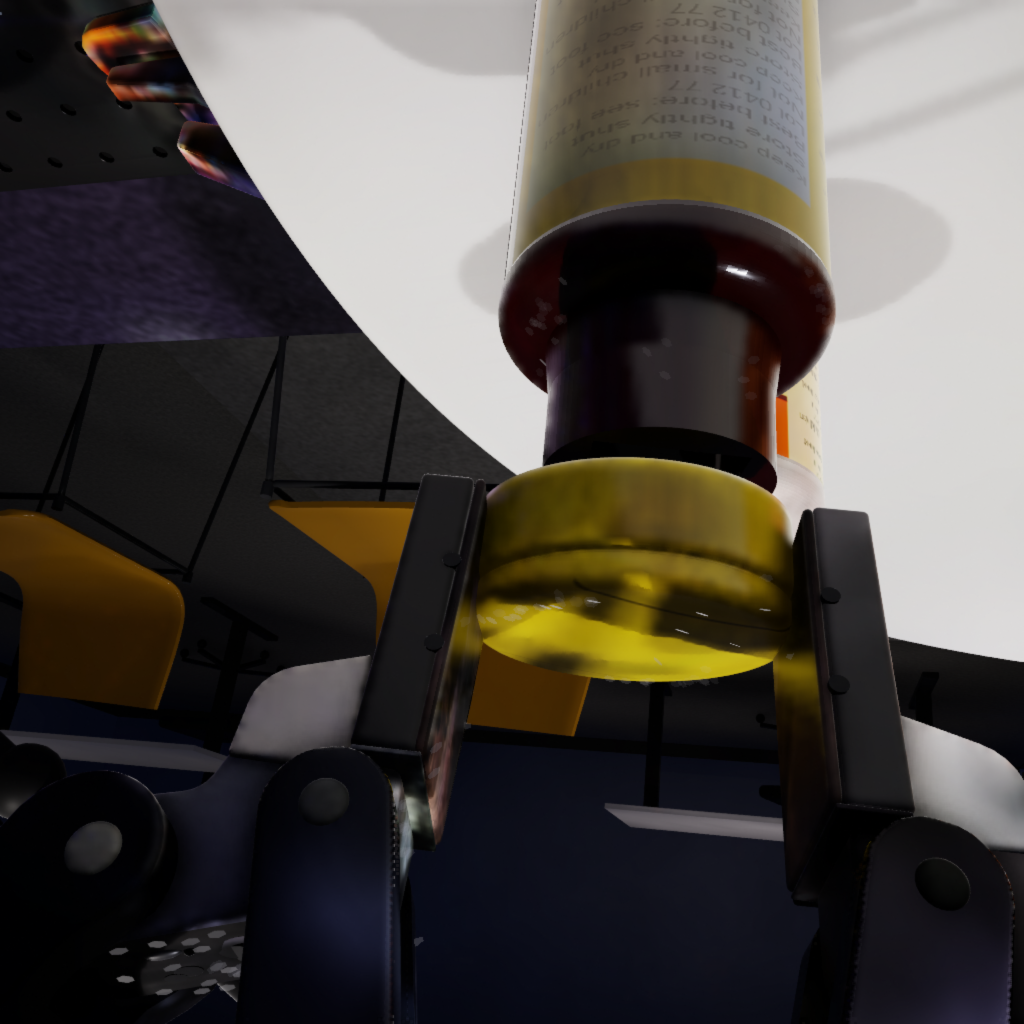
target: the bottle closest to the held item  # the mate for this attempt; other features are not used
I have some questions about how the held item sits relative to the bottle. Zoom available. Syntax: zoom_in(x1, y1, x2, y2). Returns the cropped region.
zoom_in(260, 210, 860, 810)
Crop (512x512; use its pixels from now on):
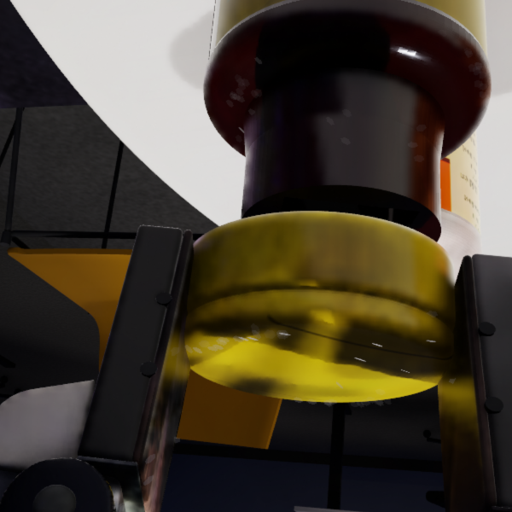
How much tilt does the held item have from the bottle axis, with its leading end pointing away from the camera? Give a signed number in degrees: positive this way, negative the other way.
1
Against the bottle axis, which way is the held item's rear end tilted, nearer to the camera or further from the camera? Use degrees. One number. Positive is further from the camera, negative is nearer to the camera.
-1
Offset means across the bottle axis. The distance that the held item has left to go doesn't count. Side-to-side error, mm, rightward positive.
-3.1 mm
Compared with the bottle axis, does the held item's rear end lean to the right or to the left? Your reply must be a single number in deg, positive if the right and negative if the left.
0
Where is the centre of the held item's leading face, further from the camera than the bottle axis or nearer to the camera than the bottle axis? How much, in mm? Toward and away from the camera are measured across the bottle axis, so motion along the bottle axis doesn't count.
nearer, 8.3 mm
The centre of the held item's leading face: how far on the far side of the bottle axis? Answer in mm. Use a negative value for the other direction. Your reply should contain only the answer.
-8.3
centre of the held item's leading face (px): (317, 272)
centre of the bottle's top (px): (338, 232)
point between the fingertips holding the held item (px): (321, 282)
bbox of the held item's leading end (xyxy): [186, 210, 453, 319]
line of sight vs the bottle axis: 65°
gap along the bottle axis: 10.8 mm
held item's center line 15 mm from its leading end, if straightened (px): (313, 368)
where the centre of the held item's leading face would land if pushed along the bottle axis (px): (320, 209)
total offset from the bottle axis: 8.9 mm
